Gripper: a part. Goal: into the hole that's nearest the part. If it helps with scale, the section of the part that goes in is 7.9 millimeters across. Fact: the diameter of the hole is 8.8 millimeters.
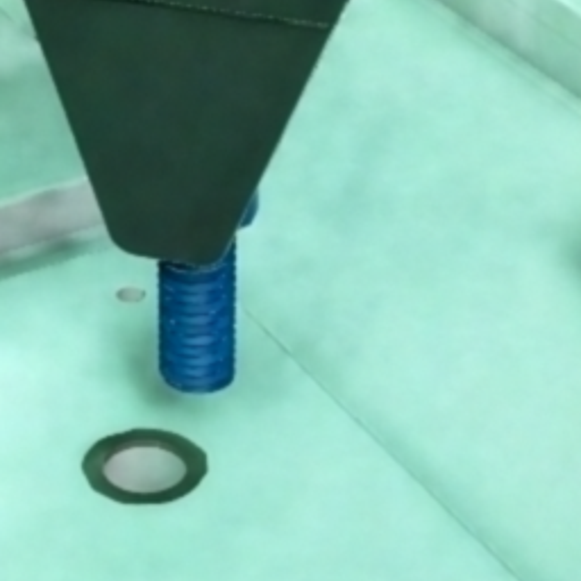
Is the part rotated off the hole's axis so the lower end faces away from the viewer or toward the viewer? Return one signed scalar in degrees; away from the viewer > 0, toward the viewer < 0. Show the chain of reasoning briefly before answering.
If it were straight, the part would be seen about 54° from end-on
It's seen about 55° from end-on
Its upper end leans 55 - 54 = 1° away from the viewer, so its lower end points toward the viewer
Answer: -1
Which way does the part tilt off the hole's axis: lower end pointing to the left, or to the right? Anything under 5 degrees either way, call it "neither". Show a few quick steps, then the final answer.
Lower end at (196, 372)
10 mm back along its center line: (196, 291)
If it were straight, that would be at (197, 292)
The difference has a component of 0.5 px to the left
At about 9.84 px/mm, that's 0.5 / 9.84 = 0.1 mm
Its upper end leans asin(0.1 / 10) = 1° that way, so its lower end points to the right
Answer: neither
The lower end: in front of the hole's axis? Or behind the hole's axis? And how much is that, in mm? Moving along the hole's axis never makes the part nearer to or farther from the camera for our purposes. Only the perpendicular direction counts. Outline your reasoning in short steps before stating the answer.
Lower end at (196, 372), hole at (144, 466)
Gap along the axis ≈ 8.1 mm
Pushed straight in, it lands at (196, 434)
Its miss has a component of 31.7 px away from the viewer
Scale that way ≈ 5.92 px/mm
Offset = 31.7 / 5.92 = 5.4 mm
Answer: Behind, 5.4 mm
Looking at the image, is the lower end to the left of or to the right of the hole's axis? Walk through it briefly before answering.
Lower end at (196, 372), hole at (144, 466)
Gap along the axis ≈ 8.1 mm
Pushed straight in, it lands at (196, 434)
Its miss has a component of 51.8 px to the right
Scale that way ≈ 9.55 px/mm
Offset = 51.8 / 9.55 = 5.4 mm
Answer: Right
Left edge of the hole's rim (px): (102, 465)
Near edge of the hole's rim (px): (144, 493)
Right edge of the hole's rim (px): (187, 466)
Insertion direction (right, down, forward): [0.02, 0.85, 0.52]
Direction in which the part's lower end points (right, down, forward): [0.02, 0.86, 0.51]
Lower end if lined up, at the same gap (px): (144, 403)
